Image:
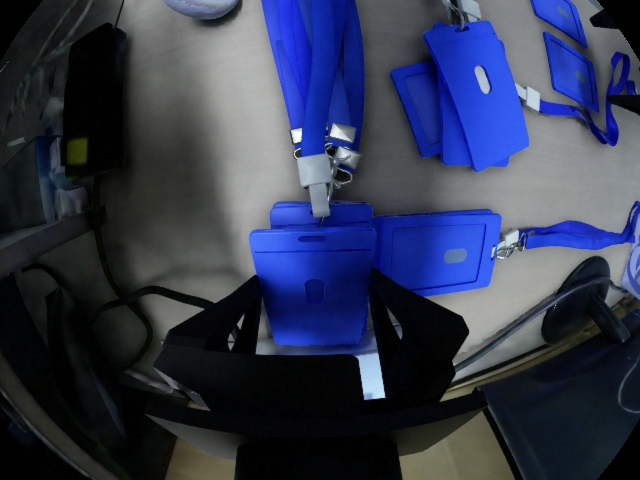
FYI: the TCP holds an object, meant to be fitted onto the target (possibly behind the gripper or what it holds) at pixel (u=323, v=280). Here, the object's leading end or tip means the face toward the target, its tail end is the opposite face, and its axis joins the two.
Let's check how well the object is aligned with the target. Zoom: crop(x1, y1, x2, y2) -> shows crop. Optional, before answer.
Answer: crop(210, 130, 470, 390)
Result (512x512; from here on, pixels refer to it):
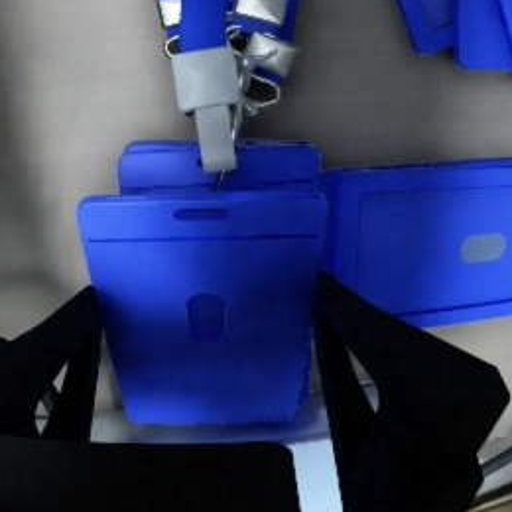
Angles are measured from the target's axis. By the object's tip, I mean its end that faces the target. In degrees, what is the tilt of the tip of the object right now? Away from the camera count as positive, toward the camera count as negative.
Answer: -17°
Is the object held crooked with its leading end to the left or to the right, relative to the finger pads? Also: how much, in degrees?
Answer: Can't tell exactly from this view: somewhere between 6° left and 30° right. A closer look or another angle would help.
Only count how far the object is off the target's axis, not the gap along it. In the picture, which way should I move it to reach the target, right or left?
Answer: right
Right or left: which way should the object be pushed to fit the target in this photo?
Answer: It should be pushed to the right.
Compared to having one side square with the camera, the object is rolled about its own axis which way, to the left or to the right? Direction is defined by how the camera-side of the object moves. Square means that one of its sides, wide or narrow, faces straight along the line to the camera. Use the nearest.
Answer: left
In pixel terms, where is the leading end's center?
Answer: [207, 329]
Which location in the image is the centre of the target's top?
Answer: [223, 296]
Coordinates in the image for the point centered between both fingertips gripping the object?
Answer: [205, 294]
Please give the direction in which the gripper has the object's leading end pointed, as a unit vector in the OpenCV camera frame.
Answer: [-0.01, -0.58, 0.82]
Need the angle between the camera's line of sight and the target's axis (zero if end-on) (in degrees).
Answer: 28°
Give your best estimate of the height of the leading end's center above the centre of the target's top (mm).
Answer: 19.0 mm
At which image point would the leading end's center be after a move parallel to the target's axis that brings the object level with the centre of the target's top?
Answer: [206, 303]
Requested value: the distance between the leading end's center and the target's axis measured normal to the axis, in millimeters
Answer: 6.9 mm
